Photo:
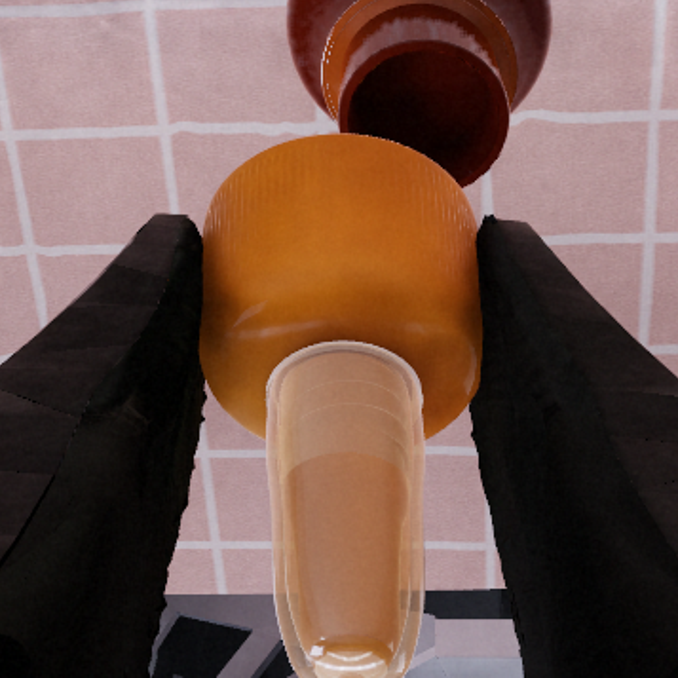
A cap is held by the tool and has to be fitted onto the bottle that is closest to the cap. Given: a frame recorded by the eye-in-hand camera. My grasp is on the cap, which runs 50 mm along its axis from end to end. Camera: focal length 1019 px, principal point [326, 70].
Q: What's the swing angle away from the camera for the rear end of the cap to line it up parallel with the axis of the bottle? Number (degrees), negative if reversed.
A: -14

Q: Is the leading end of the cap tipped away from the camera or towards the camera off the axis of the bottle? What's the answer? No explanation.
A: Towards

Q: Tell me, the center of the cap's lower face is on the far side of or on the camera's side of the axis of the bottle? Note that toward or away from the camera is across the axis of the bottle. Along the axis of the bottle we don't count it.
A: Far side

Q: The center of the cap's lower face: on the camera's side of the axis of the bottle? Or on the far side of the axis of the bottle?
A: Far side

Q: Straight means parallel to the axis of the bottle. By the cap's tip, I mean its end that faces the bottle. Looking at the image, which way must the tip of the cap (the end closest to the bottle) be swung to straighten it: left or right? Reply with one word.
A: right

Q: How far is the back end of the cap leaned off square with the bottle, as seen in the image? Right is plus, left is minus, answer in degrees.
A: 3°

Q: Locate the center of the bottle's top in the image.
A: [423, 121]

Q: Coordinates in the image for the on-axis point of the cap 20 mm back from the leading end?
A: [339, 376]

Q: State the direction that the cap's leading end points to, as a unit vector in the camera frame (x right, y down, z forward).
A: [0.01, -0.56, 0.83]

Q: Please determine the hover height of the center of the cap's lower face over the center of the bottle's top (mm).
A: 29.6

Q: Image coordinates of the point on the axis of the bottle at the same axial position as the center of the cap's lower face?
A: [428, 219]

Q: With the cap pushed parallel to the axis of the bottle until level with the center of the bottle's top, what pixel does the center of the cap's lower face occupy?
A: [351, 137]
